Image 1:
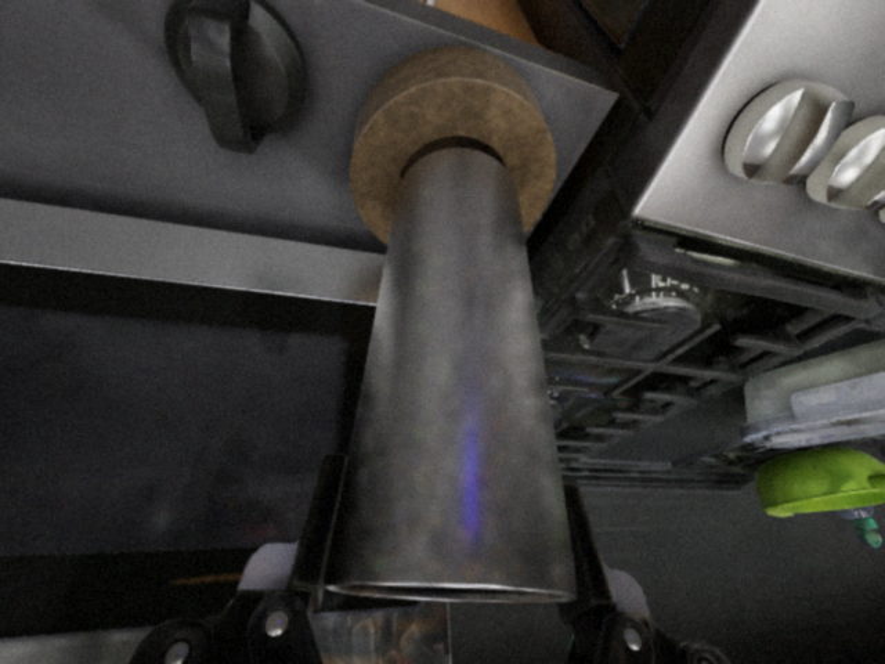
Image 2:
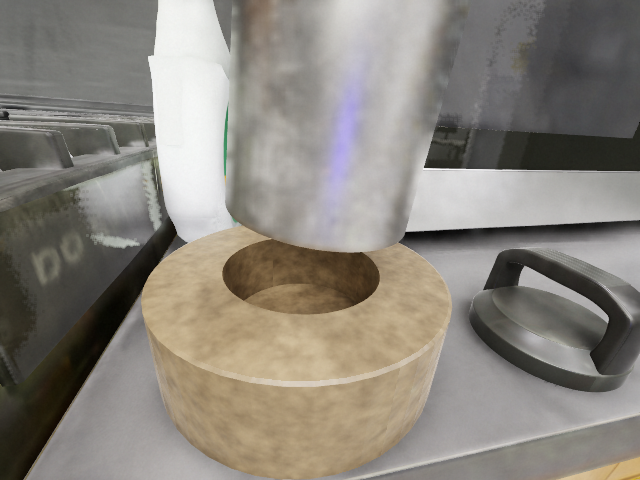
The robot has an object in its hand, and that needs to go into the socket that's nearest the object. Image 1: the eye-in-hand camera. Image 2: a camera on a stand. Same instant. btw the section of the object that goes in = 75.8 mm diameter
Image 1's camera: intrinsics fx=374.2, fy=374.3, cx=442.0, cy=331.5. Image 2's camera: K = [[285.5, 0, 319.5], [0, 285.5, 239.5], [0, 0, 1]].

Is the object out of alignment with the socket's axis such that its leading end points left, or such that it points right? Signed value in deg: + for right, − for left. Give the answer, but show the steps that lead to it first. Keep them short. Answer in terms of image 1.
Leading end at [457, 206]
50 mm back along its center line: [455, 261]
If it were straight, that would be at [464, 264]
The difference has a component of 7.9 px left
At about 1.84 px/mm, that's 7.9 / 1.84 = 4.3 mm
Its rear end leans asin(4.3 / 50) = 5° that way, so its leading end points right
Final answer: 5

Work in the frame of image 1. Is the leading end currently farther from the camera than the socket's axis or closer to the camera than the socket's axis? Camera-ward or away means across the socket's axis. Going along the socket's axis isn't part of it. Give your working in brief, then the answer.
Image 1: leading end at [457, 206], socket at [453, 191]
Image 2: leading end at [316, 215], socket at [302, 266]
Let g be the gap along the axis, d the offset away from image 1's camera, and s the offset to the right in image 1
s ≈ 1.0 mm
In image 1 it looks 9.0 mm out along the axis: 0.58 g + 0.82 d = 9.0
In image 2 it looks 22.1 mm out along the axis: 0.88 g + 0.39 d - 0.27 s = 22.1
Solving: g = 29.9 mm, d = -10.2 mm
Final answer: Closer

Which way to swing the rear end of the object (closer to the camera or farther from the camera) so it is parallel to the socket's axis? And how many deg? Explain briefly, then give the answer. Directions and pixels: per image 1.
If it were straight, the object would be seen about 37° from end-on
It's seen about 34° from end-on
Its rear end leans 37 - 34 = 3° closer to the camera, so its leading end points farther from the camera
Final answer: Farther, 3°
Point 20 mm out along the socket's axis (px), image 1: [455, 210]
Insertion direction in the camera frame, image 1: [-0.06, -0.82, 0.56]
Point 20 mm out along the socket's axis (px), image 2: [304, 228]
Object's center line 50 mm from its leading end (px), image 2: [337, 86]
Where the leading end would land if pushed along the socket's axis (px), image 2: [313, 275]
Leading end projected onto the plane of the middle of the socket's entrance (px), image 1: [453, 178]
